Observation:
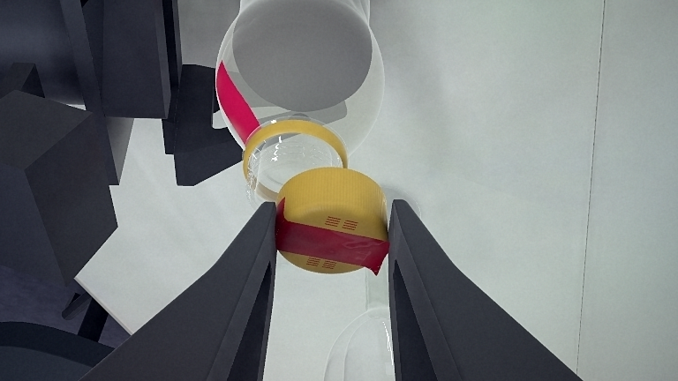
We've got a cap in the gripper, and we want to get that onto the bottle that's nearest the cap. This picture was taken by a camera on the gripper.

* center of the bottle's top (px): [293, 198]
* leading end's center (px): [331, 206]
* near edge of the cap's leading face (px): [334, 166]
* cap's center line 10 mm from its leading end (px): [331, 235]
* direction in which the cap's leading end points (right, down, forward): [0.00, -0.73, 0.69]
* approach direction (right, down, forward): [-0.01, -0.68, 0.73]

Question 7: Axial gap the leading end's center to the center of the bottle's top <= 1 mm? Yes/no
no
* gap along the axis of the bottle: 5 mm
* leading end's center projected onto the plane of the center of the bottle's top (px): [331, 194]

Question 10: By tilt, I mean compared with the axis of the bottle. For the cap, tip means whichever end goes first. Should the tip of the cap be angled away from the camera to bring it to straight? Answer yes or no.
yes

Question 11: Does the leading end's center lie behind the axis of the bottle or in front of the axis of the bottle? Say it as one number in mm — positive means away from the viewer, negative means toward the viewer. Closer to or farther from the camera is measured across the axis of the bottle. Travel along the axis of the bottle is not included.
-2

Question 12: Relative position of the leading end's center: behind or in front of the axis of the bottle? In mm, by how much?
2 mm in front
